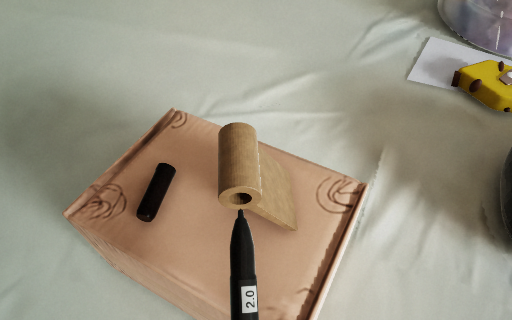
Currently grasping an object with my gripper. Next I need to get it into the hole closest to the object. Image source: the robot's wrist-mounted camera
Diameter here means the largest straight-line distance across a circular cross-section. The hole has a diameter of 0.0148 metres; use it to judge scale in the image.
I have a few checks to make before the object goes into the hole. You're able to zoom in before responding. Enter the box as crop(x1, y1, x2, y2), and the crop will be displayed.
crop(150, 140, 310, 300)
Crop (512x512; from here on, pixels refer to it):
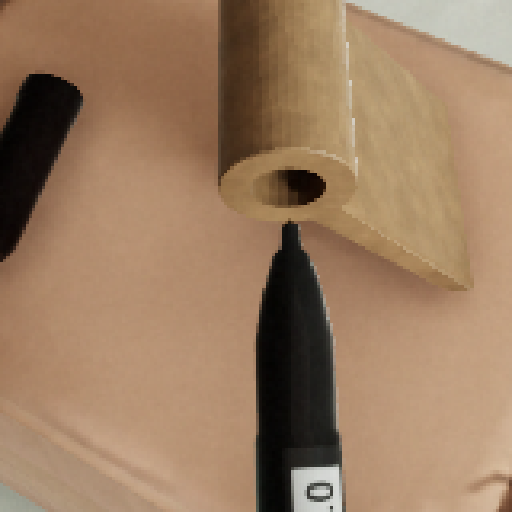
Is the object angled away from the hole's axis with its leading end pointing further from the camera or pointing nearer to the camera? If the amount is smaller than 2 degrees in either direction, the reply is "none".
nearer
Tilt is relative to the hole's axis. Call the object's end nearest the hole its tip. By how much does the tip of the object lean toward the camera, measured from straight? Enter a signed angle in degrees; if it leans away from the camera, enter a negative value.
17°
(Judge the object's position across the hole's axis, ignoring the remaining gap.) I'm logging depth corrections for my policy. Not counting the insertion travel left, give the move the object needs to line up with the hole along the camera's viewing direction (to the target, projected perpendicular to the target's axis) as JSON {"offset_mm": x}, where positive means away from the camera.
{"offset_mm": 8}
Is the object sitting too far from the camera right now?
No
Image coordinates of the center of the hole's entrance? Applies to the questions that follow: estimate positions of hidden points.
(288, 188)
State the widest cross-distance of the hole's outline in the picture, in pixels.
77
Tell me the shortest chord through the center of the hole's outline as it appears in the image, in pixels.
39
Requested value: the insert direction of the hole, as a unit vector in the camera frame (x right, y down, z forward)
[-0.06, -0.80, 0.60]
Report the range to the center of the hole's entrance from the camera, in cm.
21.4 cm
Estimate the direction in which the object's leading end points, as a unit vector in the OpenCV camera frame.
[-0.05, -0.94, 0.34]
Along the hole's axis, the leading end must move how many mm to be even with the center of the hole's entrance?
11 mm
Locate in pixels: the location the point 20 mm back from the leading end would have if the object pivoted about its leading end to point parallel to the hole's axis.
(293, 321)
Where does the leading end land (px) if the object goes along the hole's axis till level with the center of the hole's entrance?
(287, 167)
